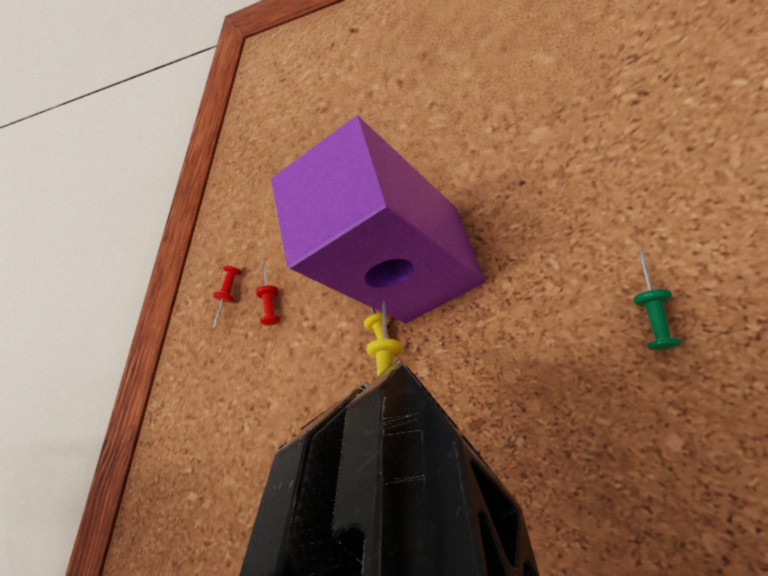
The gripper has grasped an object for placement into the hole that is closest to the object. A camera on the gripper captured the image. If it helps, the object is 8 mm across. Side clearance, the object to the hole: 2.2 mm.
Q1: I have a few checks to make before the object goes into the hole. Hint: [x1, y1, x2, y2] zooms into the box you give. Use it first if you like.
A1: [270, 210, 460, 400]
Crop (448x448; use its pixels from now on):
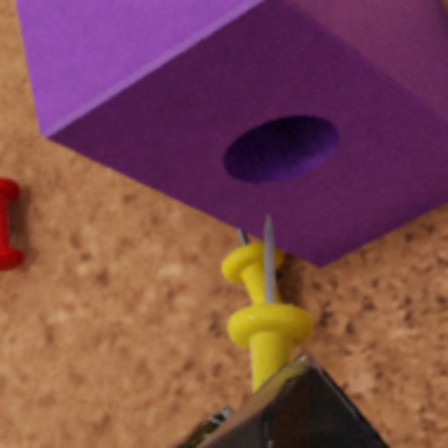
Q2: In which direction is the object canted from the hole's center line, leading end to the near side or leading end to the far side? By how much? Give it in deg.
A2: far side, 2°
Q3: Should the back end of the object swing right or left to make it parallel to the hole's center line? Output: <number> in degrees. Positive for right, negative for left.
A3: 13
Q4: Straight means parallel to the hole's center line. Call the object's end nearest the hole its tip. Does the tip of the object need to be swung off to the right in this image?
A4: No.
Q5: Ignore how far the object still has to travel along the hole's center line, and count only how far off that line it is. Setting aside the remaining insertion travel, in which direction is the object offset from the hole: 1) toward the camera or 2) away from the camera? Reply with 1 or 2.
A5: 1
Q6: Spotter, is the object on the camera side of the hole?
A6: Yes
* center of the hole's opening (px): (281, 150)
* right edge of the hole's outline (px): (339, 133)
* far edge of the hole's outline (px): (289, 178)
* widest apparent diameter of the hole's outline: 120 px
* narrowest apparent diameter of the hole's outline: 60 px
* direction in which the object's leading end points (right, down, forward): [-0.02, -0.86, 0.51]
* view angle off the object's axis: 61°
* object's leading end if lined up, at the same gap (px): (302, 222)
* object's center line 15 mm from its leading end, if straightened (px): (307, 353)
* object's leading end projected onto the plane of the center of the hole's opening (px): (247, 140)
